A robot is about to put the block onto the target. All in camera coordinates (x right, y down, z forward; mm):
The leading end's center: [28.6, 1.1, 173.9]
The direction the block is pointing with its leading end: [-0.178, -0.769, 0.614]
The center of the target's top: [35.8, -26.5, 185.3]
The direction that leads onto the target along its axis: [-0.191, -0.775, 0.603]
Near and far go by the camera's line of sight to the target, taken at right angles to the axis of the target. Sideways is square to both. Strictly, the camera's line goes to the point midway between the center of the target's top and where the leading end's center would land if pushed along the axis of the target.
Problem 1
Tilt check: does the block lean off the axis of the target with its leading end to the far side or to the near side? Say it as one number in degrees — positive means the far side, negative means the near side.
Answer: 1
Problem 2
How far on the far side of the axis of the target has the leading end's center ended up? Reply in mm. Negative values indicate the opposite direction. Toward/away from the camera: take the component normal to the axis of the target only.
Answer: 2.6
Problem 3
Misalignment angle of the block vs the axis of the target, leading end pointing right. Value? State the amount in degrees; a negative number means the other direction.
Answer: 0
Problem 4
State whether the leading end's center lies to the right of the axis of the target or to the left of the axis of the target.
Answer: Left
